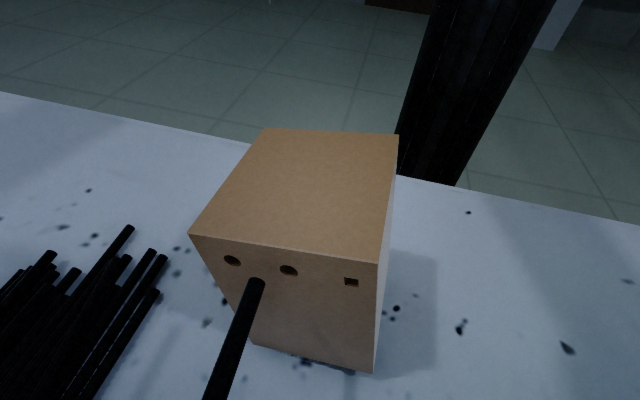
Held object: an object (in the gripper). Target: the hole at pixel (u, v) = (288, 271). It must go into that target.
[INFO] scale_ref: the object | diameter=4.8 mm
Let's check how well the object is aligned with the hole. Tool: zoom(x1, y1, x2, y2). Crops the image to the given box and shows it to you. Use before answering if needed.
zoom(180, 210, 370, 400)
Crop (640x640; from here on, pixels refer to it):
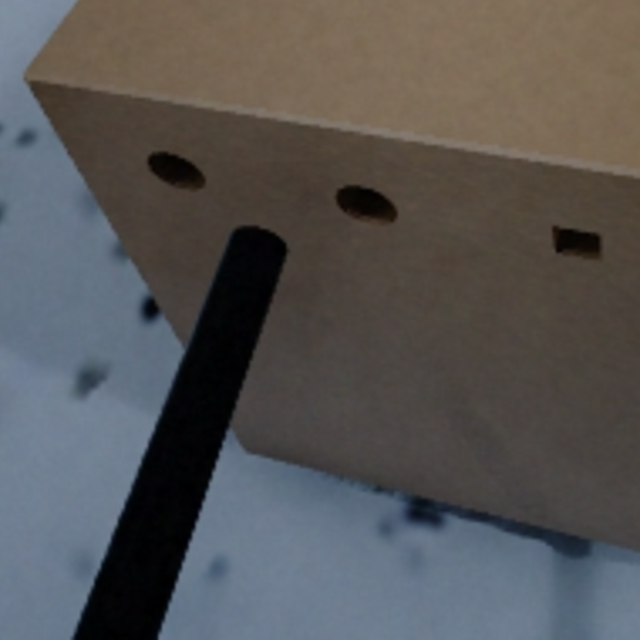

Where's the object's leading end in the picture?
[258, 245]

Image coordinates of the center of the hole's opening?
[366, 205]

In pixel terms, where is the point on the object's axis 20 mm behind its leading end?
[165, 500]

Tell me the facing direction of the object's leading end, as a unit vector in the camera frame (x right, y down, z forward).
[0.15, -0.63, 0.77]

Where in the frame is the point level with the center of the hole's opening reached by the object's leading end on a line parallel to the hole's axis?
[288, 180]

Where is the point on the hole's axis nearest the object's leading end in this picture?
[339, 272]

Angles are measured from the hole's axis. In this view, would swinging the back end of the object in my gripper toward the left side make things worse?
No

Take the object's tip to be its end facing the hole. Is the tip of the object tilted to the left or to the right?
The tip is tilted to the left.

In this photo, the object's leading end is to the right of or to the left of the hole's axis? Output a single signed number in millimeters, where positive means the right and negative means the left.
-7

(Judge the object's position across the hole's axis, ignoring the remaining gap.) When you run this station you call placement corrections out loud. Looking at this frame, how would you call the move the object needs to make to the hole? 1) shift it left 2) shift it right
2

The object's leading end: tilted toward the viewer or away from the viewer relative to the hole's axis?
away

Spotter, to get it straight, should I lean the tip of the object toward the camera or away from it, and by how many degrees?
Toward the camera, 7°
